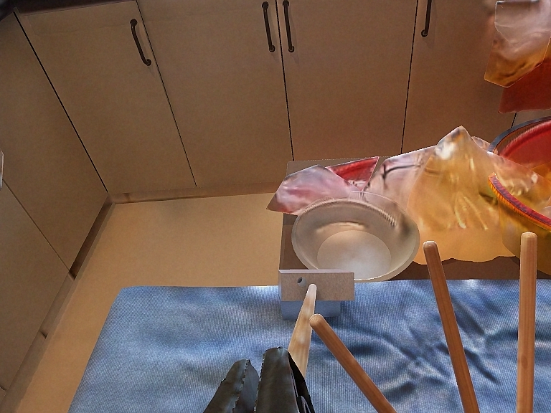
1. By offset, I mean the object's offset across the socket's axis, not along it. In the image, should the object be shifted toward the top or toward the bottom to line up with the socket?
Toward the top
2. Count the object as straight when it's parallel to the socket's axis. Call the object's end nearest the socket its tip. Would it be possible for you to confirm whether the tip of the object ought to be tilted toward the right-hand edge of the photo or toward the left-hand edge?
It ought to be tilted toward the left-hand edge.
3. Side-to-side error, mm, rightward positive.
7 mm
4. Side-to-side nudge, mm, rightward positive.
-7 mm
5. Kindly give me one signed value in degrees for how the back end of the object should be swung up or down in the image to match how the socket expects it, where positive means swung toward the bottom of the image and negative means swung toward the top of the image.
-4°
